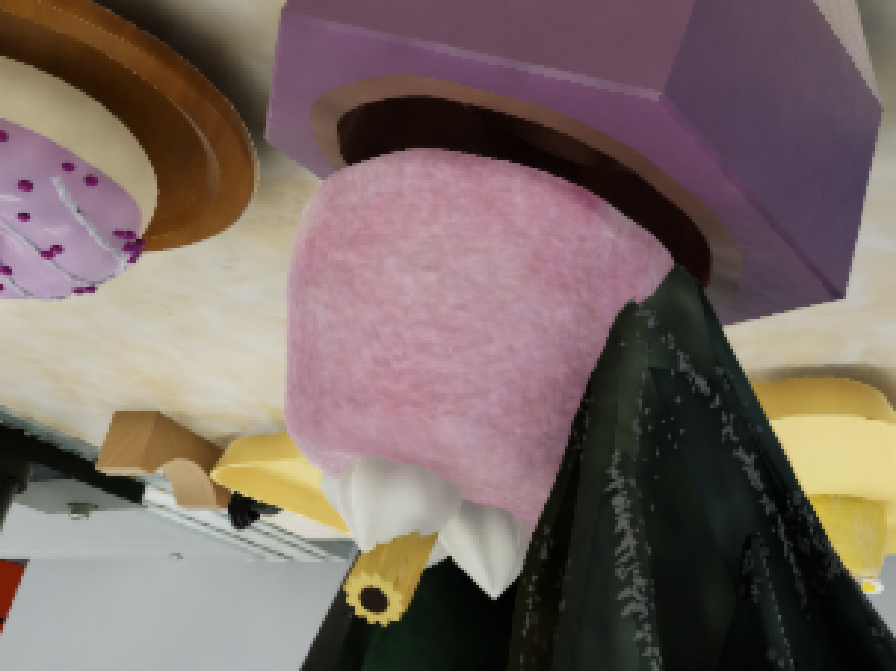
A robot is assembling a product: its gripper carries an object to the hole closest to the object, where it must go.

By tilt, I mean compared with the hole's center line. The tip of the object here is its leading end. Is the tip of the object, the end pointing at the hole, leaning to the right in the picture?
No
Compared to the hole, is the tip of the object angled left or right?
Left.
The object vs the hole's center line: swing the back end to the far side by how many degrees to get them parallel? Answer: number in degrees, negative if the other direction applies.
9
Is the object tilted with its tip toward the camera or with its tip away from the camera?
It's tilted 9° with its tip away from the camera.
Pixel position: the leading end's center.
(498, 256)
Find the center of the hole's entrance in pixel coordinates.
(518, 211)
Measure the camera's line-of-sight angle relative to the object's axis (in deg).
64
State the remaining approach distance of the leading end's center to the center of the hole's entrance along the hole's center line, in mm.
8.7 mm
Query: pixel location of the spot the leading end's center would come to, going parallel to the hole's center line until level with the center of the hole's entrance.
(519, 203)
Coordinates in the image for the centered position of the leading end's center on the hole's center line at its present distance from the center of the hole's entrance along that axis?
(497, 263)
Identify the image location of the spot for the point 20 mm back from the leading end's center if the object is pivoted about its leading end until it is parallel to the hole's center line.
(442, 390)
